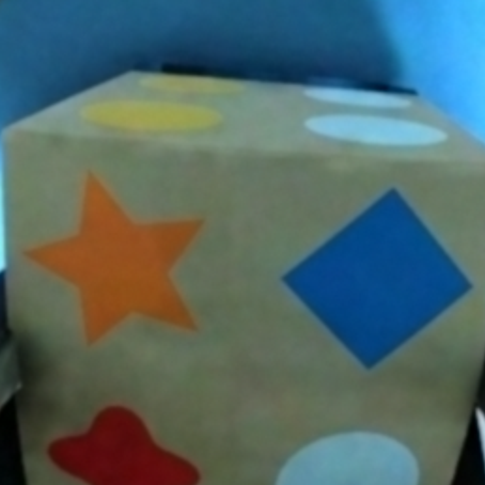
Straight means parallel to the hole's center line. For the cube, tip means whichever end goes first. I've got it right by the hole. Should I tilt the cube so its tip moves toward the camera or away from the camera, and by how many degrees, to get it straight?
Tip toward the camera, 6°
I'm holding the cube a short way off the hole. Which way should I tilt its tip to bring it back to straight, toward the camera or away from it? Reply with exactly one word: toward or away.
toward
